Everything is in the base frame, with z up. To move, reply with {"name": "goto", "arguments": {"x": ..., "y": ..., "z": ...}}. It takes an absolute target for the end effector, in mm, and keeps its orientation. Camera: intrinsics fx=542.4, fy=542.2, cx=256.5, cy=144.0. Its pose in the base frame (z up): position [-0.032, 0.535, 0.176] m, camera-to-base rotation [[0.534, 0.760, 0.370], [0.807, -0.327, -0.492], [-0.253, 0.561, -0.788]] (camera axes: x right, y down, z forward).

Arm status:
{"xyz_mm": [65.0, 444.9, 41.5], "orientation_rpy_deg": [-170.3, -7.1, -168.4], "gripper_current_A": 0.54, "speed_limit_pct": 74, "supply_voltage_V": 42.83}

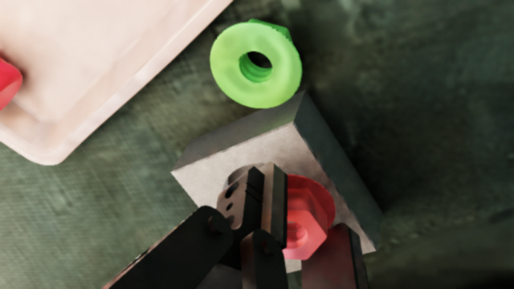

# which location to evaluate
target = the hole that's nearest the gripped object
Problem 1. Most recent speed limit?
74%

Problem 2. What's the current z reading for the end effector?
41.5 mm

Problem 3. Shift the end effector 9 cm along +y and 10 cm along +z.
{"name": "goto", "arguments": {"x": 65.0, "y": 534.9, "z": 141.5}}
